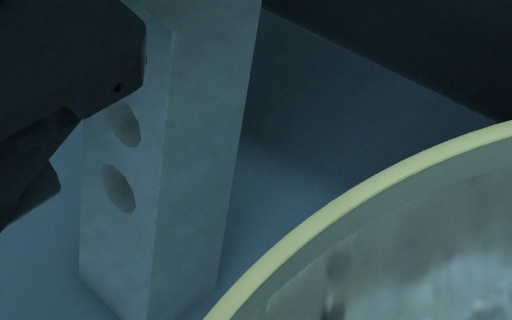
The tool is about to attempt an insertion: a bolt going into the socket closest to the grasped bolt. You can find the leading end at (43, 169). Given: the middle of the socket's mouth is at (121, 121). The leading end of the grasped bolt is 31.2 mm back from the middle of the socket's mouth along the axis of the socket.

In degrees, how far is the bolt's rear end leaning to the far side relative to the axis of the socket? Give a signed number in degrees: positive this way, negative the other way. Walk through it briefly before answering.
Leading end at (43, 169)
10 mm back along its center line: (13, 188)
If it were straight, that would be at (13, 186)
The difference has a component of 0.9 px to the far side
At about 1.39 px/mm, that's 0.9 / 1.39 = 0.6 mm
Its rear end leans asin(0.6 / 10) = 3° that way, so its leading end points to the near side
Final answer: 3

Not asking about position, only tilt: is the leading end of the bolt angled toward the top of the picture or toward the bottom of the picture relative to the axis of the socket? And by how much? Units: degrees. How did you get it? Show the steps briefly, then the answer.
Leading end at (43, 169)
10 mm back along its center line: (13, 188)
If it were straight, that would be at (13, 186)
The difference has a component of 1.8 px toward the bottom of the picture
At about 3.68 px/mm, that's 1.8 / 3.68 = 0.5 mm
Its rear end leans asin(0.5 / 10) = 3° that way, so its leading end points toward the top of the picture
Final answer: up, 3 degrees

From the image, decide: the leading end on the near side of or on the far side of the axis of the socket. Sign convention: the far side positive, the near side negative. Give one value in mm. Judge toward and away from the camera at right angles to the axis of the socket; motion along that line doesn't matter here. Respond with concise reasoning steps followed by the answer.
Leading end at (43, 169), socket at (121, 121)
Gap along the axis ≈ 31.2 mm
Pushed straight in, it lands at (130, 121)
Its miss has a component of 7.3 px to the near side
Scale that way ≈ 1.6 px/mm
Offset = 7.3 / 1.6 = 4.6 mm
Final answer: -4.6

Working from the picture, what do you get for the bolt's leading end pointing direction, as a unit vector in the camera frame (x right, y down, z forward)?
[0.73, -0.50, 0.47]
